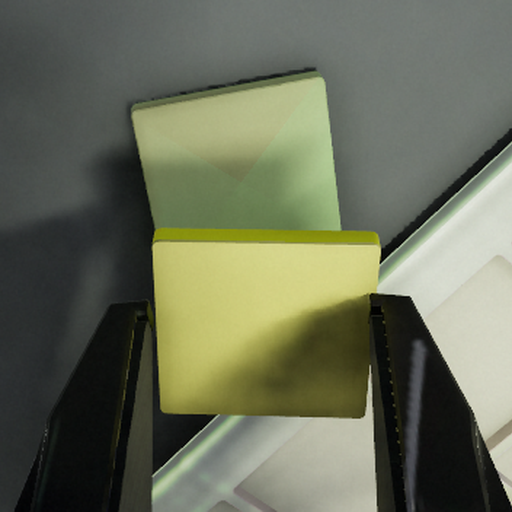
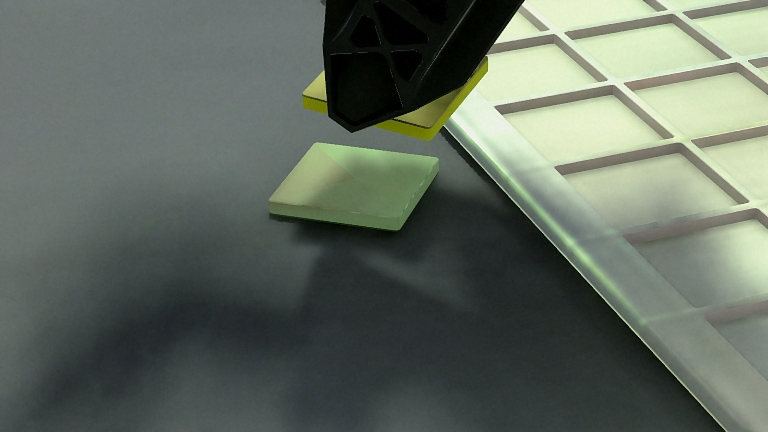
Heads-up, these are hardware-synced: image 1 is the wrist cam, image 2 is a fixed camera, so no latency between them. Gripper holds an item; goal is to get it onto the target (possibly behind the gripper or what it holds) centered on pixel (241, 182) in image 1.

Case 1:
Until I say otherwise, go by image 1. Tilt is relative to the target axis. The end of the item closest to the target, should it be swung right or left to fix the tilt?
It should be swung left.
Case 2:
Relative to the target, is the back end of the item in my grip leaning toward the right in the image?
No
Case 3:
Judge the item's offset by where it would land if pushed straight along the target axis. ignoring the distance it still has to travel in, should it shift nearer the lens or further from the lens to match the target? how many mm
nearer the lens, 9 mm
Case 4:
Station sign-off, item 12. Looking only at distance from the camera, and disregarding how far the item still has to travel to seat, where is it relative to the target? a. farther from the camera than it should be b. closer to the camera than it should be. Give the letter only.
a
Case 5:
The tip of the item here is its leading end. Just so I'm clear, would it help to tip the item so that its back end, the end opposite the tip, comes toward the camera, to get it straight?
Yes
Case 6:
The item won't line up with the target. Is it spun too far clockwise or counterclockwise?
It's spun 8° too far clockwise.
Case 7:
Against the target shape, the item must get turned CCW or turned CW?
CCW
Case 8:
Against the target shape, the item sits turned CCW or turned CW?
CW
